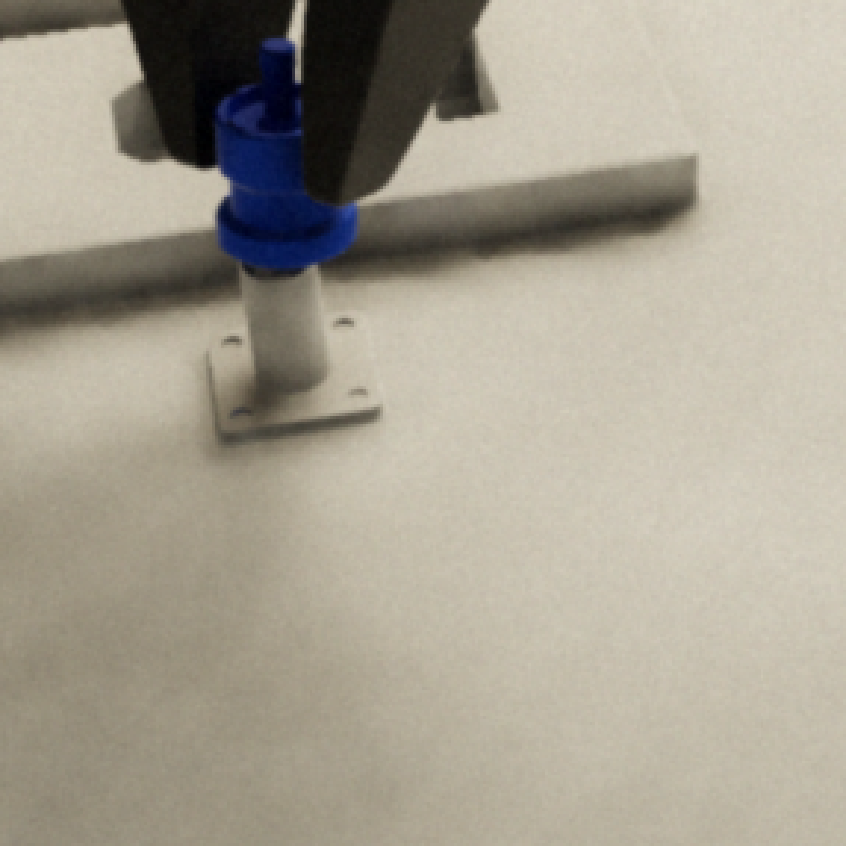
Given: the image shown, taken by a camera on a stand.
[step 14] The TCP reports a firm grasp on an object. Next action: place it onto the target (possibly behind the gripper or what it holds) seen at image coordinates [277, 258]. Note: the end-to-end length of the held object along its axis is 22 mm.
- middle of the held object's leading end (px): [287, 235]
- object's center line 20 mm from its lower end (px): [278, 63]
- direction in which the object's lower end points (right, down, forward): [-0.03, 0.89, 0.46]
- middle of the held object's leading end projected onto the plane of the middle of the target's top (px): [291, 261]
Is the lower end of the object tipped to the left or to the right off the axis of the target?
left
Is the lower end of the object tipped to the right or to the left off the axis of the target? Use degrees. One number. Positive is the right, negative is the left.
-4
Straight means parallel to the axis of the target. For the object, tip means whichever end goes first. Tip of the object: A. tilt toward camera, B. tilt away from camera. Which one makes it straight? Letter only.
B
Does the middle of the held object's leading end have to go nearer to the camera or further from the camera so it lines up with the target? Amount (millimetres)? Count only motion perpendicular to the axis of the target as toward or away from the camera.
further, 0.9 mm
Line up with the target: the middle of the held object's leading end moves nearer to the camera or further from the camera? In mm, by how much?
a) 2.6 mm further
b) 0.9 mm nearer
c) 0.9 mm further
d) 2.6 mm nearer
c
